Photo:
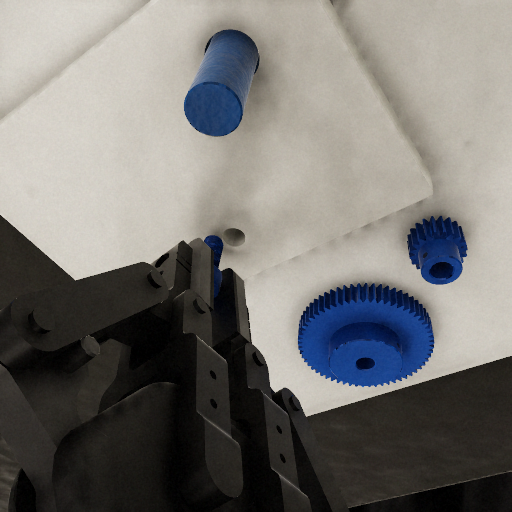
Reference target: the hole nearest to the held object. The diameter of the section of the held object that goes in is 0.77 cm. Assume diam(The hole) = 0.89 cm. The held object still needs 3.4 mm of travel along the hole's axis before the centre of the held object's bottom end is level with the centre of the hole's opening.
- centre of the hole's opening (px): (233, 237)
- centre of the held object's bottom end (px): (213, 243)
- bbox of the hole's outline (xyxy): [222, 228, 245, 246]
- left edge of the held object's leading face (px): (203, 240)
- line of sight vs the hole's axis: 40°
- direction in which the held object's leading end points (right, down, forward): [0.10, -0.63, 0.77]
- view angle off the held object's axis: 39°
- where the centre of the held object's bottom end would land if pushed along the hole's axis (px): (215, 237)
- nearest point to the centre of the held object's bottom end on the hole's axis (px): (232, 243)
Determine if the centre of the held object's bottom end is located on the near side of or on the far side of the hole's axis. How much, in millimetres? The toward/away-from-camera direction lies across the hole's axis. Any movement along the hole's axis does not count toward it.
2.0 mm to the far side
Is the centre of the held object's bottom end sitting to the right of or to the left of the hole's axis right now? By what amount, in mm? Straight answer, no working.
7.1 mm left
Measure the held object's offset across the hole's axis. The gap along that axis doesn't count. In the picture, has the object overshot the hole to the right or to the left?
It has overshot to the left.
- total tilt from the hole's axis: 2°
